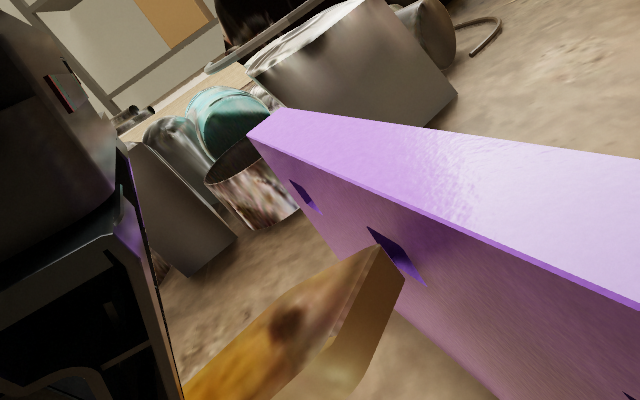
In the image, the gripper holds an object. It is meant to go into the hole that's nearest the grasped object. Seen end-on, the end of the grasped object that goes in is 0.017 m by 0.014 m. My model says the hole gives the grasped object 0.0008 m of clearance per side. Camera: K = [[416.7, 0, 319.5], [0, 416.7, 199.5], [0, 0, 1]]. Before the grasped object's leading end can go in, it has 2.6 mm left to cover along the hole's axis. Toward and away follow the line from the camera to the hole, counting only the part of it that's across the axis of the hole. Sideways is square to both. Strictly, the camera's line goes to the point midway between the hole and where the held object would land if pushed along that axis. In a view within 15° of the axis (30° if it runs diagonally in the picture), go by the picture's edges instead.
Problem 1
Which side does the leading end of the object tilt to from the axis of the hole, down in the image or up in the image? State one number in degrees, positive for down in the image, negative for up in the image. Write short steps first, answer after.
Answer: Leading end at (391, 259)
30 mm back along its center line: (306, 342)
If it were straight, that would be at (303, 339)
The difference has a component of 4.1 px down in the image
At about 4.13 px/mm, that's 4.1 / 4.13 = 1.0 mm
Its back end leans asin(1.0 / 30) = 2° that way, so its leading end points up in the image
Final answer: -2

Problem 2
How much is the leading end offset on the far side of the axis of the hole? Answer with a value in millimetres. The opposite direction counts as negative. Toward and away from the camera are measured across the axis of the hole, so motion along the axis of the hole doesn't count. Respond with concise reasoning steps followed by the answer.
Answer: Leading end at (391, 259), hole at (394, 254)
Gap along the axis ≈ 2.6 mm
Pushed straight in, it lands at (399, 253)
Its miss has a component of 4.1 px toward the camera
Scale that way ≈ 0.81 px/mm
Offset = 4.1 / 0.81 = 5.1 mm
Final answer: -5.1

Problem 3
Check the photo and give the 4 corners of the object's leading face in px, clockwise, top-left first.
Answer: (375, 240), (382, 244), (408, 279), (400, 274)

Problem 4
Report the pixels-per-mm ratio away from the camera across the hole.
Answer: 0.8

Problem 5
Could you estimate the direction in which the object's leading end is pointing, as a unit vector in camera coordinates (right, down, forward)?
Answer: [0.73, -0.66, 0.15]

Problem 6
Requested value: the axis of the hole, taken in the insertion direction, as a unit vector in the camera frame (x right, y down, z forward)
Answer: [0.76, -0.63, 0.16]

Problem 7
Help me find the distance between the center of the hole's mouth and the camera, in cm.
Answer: 11.6 cm

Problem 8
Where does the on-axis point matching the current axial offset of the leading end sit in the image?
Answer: (387, 260)
